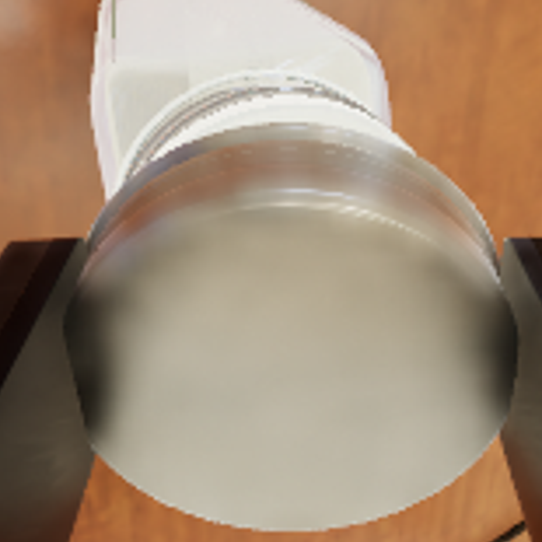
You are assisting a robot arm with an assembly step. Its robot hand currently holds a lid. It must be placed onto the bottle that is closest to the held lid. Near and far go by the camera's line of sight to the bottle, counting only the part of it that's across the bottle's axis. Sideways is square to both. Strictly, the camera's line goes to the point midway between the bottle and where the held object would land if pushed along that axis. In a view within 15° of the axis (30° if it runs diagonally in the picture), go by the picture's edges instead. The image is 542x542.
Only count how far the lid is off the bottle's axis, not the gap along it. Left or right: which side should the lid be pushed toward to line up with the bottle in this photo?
right
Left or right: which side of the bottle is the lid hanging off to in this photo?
left
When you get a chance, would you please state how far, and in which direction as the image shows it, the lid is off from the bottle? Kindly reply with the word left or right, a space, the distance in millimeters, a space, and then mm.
left 1.7 mm
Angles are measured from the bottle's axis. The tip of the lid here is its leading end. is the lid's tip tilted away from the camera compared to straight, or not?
no
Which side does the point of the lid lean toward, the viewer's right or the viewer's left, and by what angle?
The viewer's right, 15°
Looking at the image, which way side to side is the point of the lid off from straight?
Right
